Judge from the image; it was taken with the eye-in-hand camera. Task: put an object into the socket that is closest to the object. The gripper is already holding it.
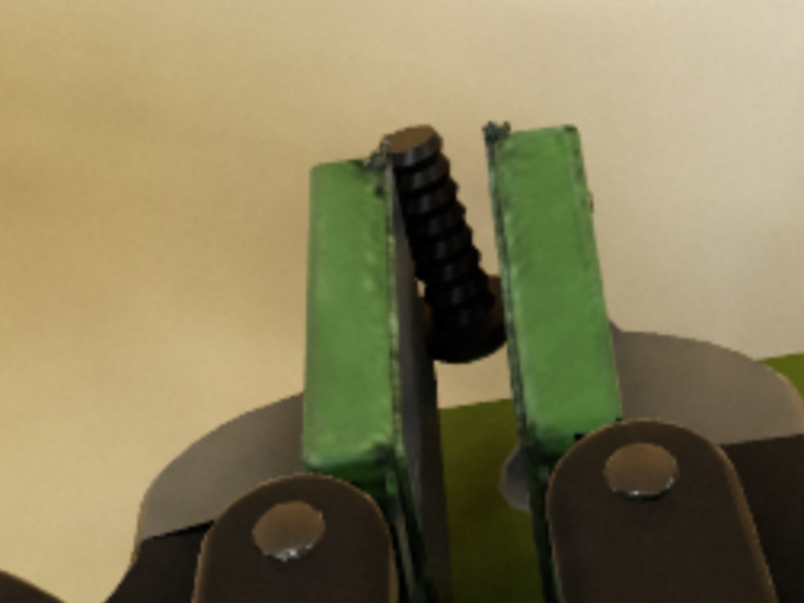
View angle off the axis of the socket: 58 degrees
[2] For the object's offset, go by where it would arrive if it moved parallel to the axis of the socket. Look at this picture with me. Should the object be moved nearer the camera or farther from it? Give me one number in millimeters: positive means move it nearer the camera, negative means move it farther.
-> +3.0 mm
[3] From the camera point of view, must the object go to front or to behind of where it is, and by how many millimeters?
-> To front, 3.0 mm
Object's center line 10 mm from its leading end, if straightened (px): (431, 243)
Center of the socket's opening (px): (574, 457)
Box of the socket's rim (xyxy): [505, 409, 644, 509]
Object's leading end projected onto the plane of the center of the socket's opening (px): (523, 459)
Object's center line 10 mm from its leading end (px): (439, 240)
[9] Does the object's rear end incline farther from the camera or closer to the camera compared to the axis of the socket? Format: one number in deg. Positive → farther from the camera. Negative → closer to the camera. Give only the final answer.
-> 0
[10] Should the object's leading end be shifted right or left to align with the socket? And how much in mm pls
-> 4.0 mm right
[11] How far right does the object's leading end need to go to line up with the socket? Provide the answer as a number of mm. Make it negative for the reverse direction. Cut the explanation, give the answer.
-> 4.0
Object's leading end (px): (475, 345)
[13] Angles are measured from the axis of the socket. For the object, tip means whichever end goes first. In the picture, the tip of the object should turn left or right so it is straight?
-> right
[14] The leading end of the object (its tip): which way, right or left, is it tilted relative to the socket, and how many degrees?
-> Left, 4°
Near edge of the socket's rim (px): (592, 498)
